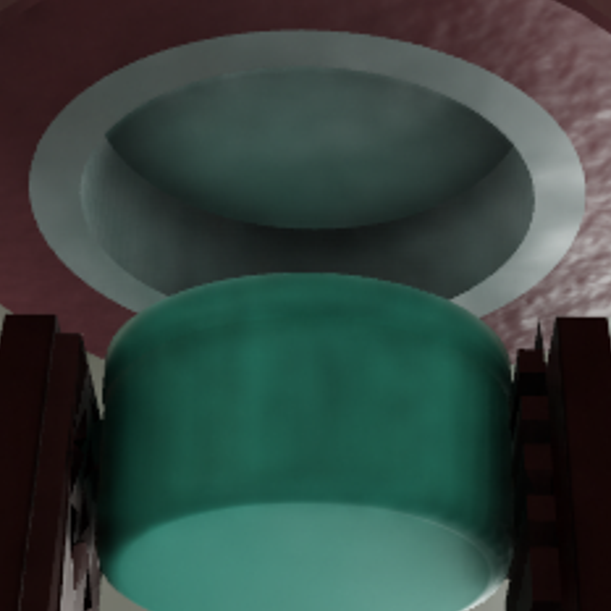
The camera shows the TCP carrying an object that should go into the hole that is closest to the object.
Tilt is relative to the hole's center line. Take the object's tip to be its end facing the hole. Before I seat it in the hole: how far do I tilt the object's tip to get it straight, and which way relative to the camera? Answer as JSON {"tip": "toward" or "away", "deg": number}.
{"tip": "away", "deg": 2}

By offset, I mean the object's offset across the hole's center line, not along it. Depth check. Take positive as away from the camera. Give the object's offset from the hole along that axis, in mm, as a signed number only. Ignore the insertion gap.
+11.1
